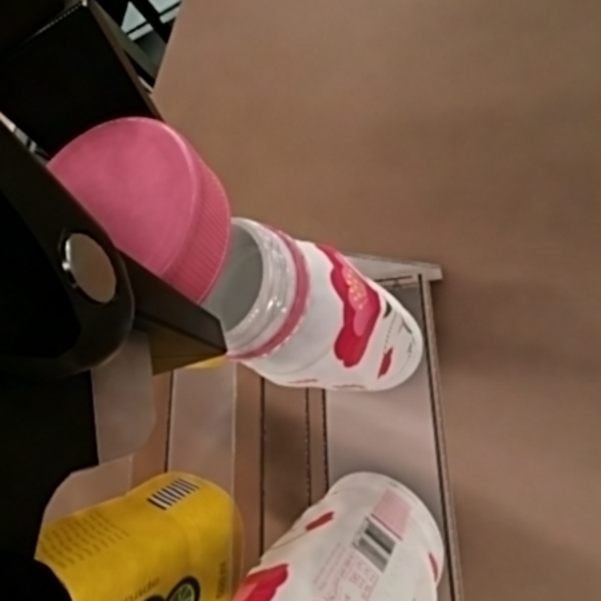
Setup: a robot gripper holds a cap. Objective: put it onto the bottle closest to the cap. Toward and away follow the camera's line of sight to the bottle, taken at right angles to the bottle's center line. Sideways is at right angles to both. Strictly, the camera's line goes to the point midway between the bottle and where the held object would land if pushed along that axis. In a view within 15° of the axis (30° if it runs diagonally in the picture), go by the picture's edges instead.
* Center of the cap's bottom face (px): [133, 244]
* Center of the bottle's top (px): [211, 279]
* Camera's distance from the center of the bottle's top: 8.3 cm
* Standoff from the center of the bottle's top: 26 mm
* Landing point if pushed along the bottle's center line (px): [212, 277]
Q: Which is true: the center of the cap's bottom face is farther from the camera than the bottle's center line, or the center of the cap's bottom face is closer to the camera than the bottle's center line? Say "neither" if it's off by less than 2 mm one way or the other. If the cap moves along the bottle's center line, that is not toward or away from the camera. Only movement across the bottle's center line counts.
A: neither
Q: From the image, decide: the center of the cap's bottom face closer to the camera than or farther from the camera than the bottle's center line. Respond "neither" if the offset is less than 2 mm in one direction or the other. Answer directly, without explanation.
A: neither
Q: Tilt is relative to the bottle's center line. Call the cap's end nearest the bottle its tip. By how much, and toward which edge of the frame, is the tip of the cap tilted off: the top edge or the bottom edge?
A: 9° toward the bottom edge
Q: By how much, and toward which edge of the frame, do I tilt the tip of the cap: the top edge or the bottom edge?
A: 9° toward the top edge
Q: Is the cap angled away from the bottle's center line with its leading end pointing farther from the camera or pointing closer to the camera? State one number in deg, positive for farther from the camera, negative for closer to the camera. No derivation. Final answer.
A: 13
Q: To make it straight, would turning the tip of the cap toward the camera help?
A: Yes
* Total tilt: 16°
